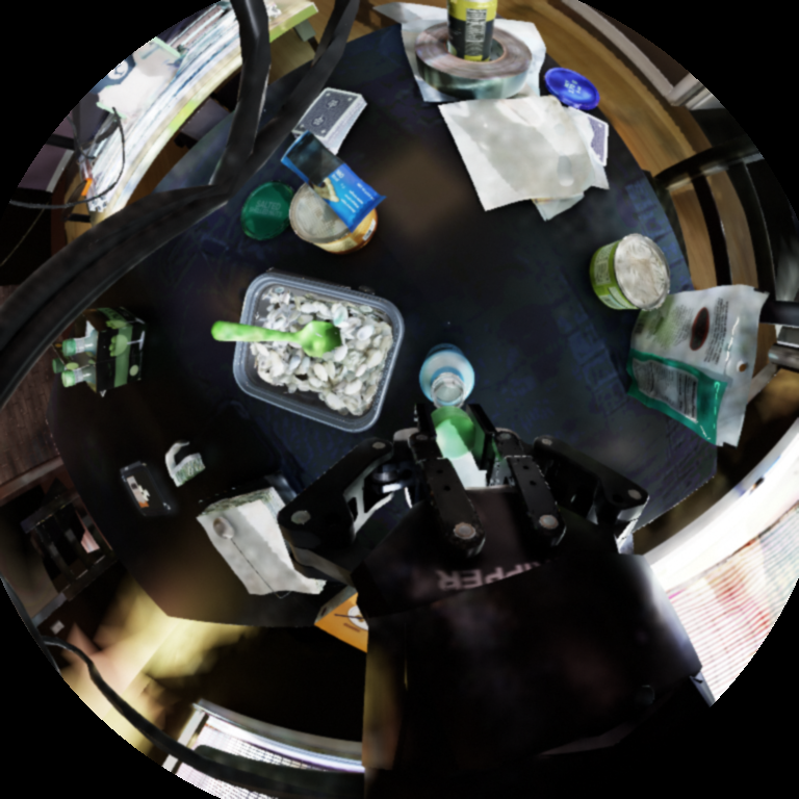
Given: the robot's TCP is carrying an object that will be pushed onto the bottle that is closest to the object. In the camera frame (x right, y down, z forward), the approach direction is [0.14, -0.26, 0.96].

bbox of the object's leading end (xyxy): [425, 405, 469, 446]
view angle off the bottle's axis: 15 degrees
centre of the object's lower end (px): (447, 426)
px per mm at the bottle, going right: 1.5

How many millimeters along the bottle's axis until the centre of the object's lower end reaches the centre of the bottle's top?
Unclear when looking along the axis: probably 16 to 37 mm. A look from the side would settle it.
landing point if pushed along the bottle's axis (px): (447, 411)

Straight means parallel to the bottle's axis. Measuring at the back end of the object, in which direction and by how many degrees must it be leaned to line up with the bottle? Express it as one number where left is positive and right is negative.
+9°

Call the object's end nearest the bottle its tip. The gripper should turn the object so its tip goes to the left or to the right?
So the tip goes to the right.

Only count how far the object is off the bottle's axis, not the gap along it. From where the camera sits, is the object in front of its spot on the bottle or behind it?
behind

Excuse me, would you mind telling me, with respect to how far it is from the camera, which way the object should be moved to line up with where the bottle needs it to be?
Nearer the camera
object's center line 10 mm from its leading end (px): (450, 433)
